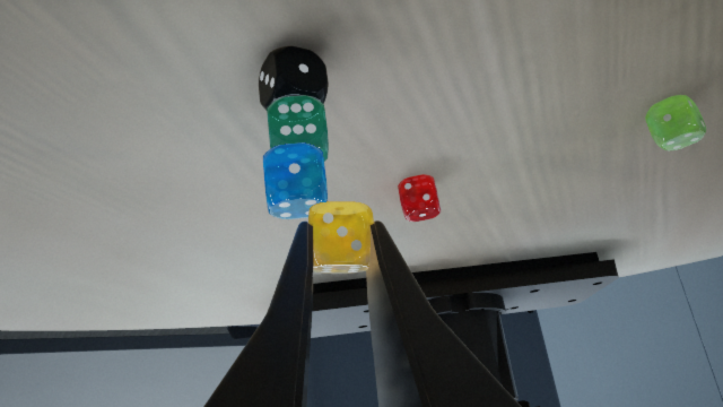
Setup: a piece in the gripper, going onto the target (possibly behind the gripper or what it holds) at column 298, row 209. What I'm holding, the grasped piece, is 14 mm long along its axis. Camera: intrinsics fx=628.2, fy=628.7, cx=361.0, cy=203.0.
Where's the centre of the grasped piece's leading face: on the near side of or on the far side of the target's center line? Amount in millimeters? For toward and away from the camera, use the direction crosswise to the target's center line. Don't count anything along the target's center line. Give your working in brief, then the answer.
Leading end at [339, 208], target at [298, 209]
Gap along the axis ≈ 2.3 mm
Pushed straight on, it lands at [338, 198]
Its miss has a component of 5.4 px to the near side
Scale that way ≈ 1.73 px/mm
Offset = 5.4 / 1.73 = 3.1 mm
Answer: Near side, 3.1 mm

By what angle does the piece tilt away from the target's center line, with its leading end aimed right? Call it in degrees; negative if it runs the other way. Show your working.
Leading end at [339, 208]
10 mm back along its center line: [340, 251]
If it were straight, that would be at [345, 249]
The difference has a component of 5.0 px left
At about 4.51 px/mm, that's 5.0 / 4.51 = 1.1 mm
Its rear end leans asin(1.1 / 10) = 6° that way, so its leading end points right
Answer: 6

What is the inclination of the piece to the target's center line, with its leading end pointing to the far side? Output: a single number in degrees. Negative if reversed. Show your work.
If it were straight, the piece would be seen about 67° from end-on
It's seen about 75° from end-on
Its rear end leans 75 - 67 = 8° to the far side, so its leading end points to the near side
Answer: -8

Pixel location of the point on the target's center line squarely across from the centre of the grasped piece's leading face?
[299, 218]
